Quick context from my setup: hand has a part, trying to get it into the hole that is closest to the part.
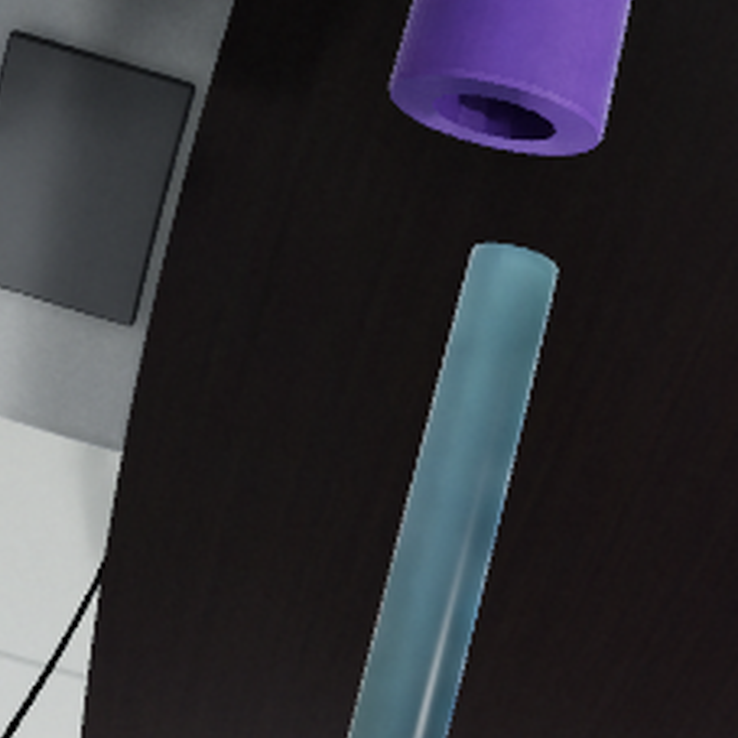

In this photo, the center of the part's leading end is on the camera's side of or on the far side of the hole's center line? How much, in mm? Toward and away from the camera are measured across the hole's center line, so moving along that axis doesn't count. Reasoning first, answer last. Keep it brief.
Leading end at [515, 260], hole at [494, 118]
Gap along the axis ≈ 12.7 mm
Pushed straight in, it lands at [546, 124]
Its miss has a component of 6.4 px towards the camera
Scale that way ≈ 3.24 px/mm
Offset = 6.4 / 3.24 = 2.0 mm
Final answer: 2.0 mm to the camera's side
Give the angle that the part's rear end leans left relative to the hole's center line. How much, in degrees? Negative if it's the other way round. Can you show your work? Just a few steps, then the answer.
Leading end at [515, 260]
30 mm back along its center line: [430, 603]
If it were straight, that would be at [438, 596]
The difference has a component of 7.5 px left
At about 12.02 px/mm, that's 7.5 / 12.02 = 0.6 mm
Its rear end leans asin(0.6 / 30) = 1° that way, so its leading end points right
Final answer: 1
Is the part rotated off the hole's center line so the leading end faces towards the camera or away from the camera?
Away
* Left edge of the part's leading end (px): [472, 249]
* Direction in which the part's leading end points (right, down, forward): [0.23, -0.92, 0.33]
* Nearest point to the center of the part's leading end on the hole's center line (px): [462, 251]
